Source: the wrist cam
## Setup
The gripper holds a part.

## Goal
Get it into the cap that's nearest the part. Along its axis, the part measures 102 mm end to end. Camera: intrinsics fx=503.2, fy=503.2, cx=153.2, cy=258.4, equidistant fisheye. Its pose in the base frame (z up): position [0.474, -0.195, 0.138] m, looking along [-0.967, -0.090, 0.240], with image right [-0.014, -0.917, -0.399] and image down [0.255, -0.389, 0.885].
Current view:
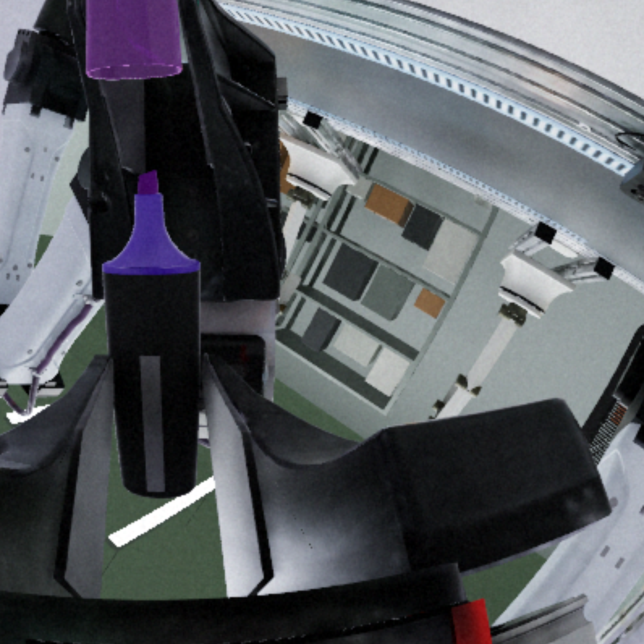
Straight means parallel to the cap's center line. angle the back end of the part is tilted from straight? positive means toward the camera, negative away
-2°
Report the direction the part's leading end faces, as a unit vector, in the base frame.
[-0.10, 0.43, -0.90]
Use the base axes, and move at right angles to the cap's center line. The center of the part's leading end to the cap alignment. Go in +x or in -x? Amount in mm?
-x, 0.4 mm
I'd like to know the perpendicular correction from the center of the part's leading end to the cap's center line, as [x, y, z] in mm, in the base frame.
[-0.4, 2.8, 1.4]
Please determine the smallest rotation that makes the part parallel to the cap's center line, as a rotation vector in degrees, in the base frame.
[0, 2, 1]
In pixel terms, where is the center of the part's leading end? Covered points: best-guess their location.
(147, 170)
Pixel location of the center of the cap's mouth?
(133, 72)
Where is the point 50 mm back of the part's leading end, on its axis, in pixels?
(154, 344)
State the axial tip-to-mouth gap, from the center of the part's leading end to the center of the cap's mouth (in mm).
28.2 mm
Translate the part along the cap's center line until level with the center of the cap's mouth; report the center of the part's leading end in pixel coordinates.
(145, 71)
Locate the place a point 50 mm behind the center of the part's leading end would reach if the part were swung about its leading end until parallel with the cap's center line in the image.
(153, 346)
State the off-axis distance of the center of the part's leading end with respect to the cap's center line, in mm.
3.1 mm
